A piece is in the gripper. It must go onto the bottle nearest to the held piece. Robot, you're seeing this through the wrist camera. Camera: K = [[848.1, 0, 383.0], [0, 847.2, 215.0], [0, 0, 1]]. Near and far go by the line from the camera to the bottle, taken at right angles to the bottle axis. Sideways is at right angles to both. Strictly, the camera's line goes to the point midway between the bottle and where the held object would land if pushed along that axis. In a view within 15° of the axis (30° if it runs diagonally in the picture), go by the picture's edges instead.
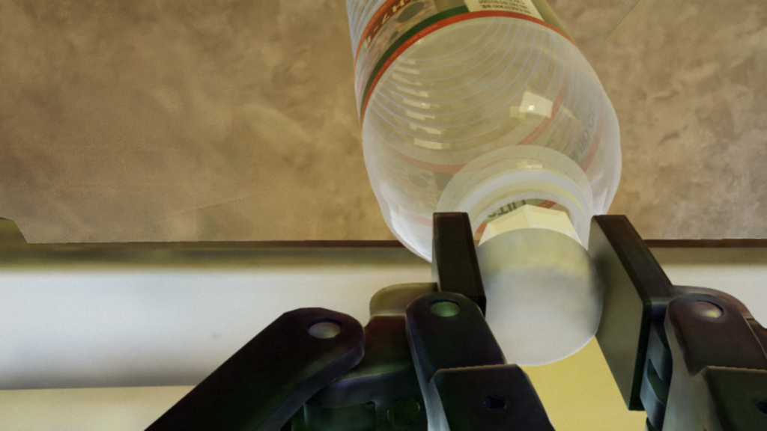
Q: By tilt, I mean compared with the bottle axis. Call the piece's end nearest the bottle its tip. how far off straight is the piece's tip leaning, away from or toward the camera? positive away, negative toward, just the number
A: +2°
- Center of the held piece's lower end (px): (526, 283)
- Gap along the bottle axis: 3.7 mm
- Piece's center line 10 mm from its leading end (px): (532, 315)
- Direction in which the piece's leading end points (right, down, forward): [0.01, -0.56, 0.83]
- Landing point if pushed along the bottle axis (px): (522, 272)
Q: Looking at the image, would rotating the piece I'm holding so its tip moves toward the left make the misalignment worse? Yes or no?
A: No
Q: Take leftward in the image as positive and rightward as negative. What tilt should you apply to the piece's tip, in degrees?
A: 5°
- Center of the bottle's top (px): (535, 269)
